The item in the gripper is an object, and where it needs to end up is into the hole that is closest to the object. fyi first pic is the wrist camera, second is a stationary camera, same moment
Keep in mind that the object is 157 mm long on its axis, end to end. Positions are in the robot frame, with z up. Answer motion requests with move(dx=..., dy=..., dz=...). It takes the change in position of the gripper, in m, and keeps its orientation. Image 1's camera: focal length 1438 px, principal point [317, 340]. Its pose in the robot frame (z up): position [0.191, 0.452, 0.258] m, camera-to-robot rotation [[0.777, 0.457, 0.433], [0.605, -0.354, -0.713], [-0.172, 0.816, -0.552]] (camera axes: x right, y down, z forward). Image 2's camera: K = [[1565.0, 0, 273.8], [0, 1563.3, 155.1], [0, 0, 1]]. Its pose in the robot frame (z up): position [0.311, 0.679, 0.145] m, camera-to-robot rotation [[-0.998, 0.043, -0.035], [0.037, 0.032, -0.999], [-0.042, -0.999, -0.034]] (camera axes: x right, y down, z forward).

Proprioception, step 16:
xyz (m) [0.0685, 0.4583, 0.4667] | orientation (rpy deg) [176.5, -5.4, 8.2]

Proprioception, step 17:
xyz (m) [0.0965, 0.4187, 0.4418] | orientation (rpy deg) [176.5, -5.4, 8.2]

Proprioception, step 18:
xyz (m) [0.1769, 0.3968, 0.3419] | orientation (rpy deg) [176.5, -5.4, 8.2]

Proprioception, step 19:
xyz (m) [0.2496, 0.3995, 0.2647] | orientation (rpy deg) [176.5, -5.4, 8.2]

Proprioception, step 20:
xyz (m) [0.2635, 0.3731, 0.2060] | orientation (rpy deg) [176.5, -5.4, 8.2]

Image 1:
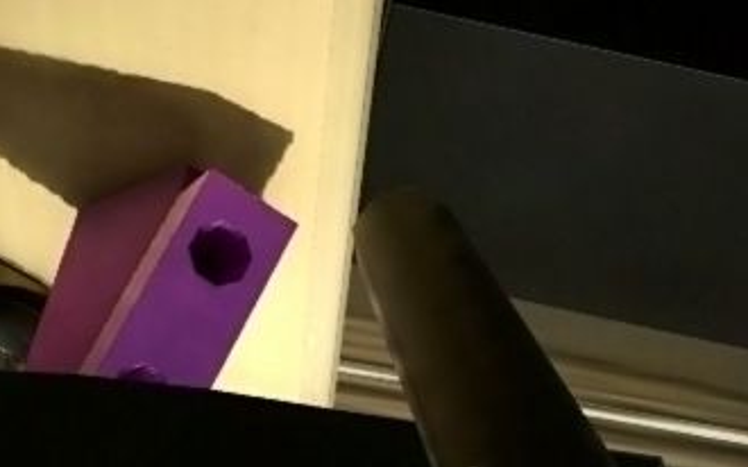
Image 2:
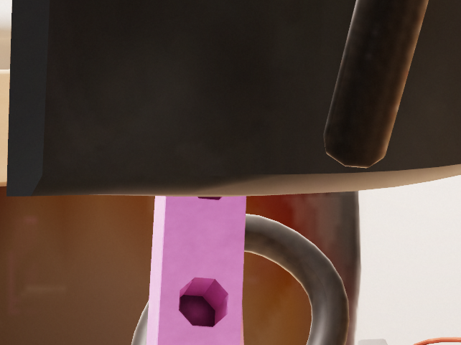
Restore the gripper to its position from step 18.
move(dx=-0.0866, dy=0.0237, dz=0.1359)
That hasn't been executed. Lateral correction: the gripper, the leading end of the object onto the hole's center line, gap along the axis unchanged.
move(dx=0.0078, dy=0.0011, dz=0.0012)
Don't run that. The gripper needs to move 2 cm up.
move(dx=0.0000, dy=0.0000, dz=0.0200)
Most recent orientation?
[176.5, -5.4, 8.2]
